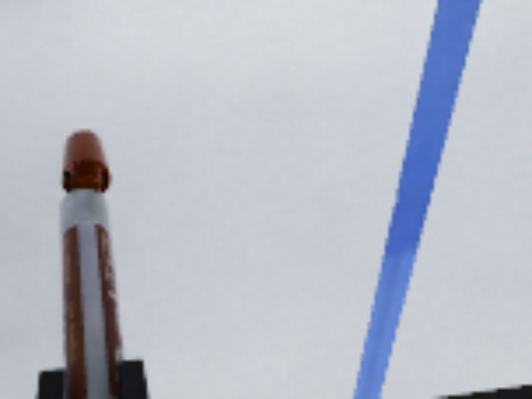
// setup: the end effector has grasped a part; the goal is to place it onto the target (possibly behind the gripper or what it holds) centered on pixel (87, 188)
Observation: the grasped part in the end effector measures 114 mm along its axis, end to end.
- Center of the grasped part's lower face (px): (83, 207)
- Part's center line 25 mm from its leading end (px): (87, 257)
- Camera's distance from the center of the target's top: 22.6 cm
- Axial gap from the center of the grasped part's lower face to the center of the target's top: 3 mm
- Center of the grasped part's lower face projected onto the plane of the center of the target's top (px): (83, 201)
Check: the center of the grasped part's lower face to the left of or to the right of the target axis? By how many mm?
2 mm left
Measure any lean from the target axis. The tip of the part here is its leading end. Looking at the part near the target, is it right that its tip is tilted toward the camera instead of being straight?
Yes
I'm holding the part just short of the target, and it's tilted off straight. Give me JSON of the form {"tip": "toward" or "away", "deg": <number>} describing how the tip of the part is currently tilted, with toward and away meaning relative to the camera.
{"tip": "toward", "deg": 4.1}
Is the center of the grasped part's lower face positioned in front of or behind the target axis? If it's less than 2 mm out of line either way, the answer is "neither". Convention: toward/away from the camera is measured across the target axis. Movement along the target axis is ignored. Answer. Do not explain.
Behind
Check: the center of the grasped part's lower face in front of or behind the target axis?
Behind
